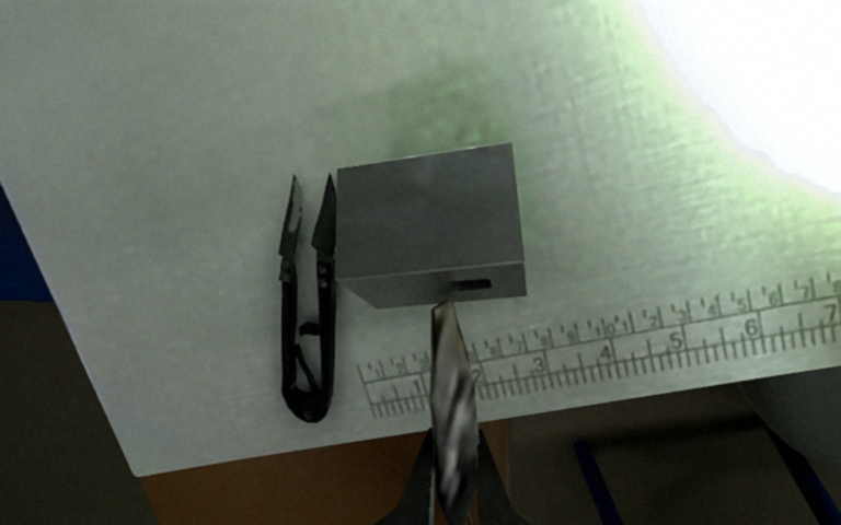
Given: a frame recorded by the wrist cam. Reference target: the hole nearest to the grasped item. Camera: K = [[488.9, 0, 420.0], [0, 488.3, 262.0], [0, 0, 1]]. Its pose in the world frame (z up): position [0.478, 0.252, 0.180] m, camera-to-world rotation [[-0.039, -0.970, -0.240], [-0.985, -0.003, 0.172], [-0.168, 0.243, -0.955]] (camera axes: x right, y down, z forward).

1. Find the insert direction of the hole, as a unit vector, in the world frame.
[0.84, 0.09, -0.53]
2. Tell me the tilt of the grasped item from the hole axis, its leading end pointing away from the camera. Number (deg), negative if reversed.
-14
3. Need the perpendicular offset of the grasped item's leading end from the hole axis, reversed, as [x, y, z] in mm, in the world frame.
[4.0, -7.0, 5.3]
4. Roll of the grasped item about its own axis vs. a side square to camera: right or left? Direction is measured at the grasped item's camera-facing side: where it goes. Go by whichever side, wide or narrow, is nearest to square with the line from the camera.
Right
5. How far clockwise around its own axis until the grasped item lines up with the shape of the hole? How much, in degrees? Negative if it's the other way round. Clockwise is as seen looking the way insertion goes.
-17
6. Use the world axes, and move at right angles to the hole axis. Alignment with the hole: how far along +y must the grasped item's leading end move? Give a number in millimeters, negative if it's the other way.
-7.0
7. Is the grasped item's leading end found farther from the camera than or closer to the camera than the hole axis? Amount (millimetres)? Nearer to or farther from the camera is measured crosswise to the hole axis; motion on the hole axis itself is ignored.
7.1 mm farther
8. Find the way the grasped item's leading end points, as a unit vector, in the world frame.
[0.95, 0.06, -0.31]
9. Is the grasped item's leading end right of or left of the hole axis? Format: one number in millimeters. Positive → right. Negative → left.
-6.5
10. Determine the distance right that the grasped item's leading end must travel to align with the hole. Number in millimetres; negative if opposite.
6.5
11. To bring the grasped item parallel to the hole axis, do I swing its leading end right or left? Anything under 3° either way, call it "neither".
neither
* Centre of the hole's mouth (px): (470, 285)
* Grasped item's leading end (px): (446, 297)
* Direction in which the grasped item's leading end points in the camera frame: [-0.04, -1.00, 0.08]
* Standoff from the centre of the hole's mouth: 1.1 mm
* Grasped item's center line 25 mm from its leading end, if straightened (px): (451, 393)
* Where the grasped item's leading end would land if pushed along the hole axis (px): (445, 293)
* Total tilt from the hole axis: 14°
